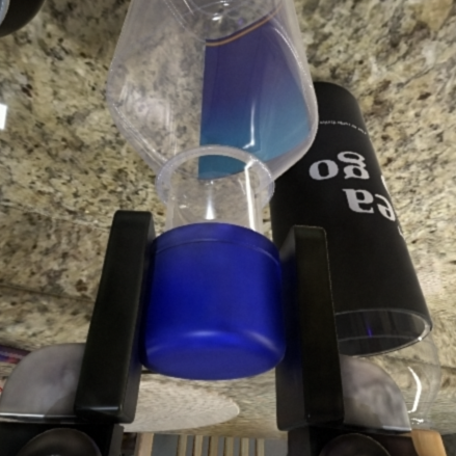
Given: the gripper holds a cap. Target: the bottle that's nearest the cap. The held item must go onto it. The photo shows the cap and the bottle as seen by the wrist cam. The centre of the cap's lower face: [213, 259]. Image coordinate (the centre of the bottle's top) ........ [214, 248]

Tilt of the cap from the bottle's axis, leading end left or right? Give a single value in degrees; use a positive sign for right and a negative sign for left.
0
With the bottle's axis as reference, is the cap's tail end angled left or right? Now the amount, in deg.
0 degrees
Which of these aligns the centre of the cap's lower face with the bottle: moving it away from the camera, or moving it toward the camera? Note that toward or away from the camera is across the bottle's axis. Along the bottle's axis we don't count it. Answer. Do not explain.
away
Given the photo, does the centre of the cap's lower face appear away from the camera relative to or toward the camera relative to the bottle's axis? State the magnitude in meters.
toward, 0.0045 m
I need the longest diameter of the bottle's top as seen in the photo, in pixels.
102 px
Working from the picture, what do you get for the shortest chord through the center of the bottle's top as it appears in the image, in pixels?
54 px
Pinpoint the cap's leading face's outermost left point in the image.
[146, 258]
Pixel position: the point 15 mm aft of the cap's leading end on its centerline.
[211, 323]
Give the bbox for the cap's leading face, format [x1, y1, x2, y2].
[145, 221, 279, 288]
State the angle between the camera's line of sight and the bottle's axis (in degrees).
58 degrees
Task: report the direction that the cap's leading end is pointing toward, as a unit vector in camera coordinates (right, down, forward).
[-0.01, -0.80, 0.60]
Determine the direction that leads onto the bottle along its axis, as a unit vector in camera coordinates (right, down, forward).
[-0.02, -0.80, 0.60]
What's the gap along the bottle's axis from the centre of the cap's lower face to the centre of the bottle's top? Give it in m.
0.0059 m
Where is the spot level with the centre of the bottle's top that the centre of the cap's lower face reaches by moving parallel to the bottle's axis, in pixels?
[213, 238]
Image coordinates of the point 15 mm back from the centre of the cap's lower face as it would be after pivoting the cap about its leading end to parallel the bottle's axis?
[211, 323]
